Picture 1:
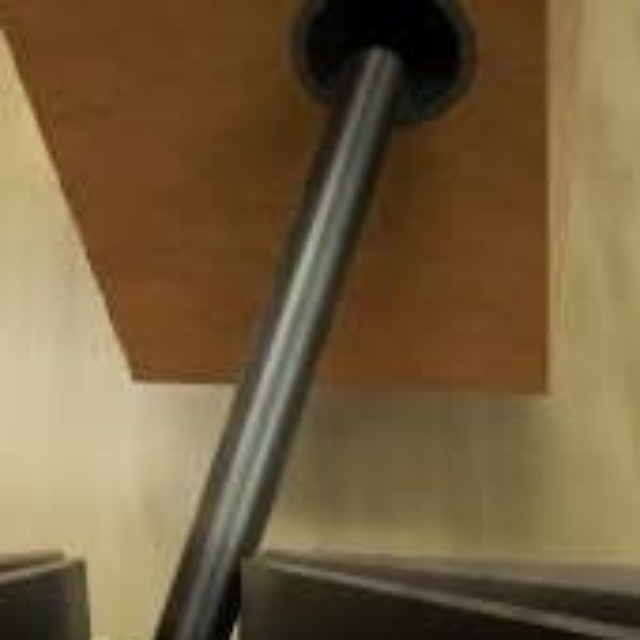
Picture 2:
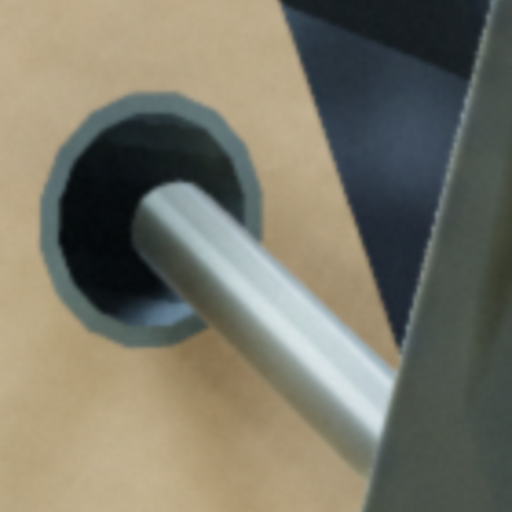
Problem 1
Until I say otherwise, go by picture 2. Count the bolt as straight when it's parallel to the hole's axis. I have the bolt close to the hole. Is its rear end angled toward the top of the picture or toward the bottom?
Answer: Bottom

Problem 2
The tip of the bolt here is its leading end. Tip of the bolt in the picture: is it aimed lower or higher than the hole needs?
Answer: higher
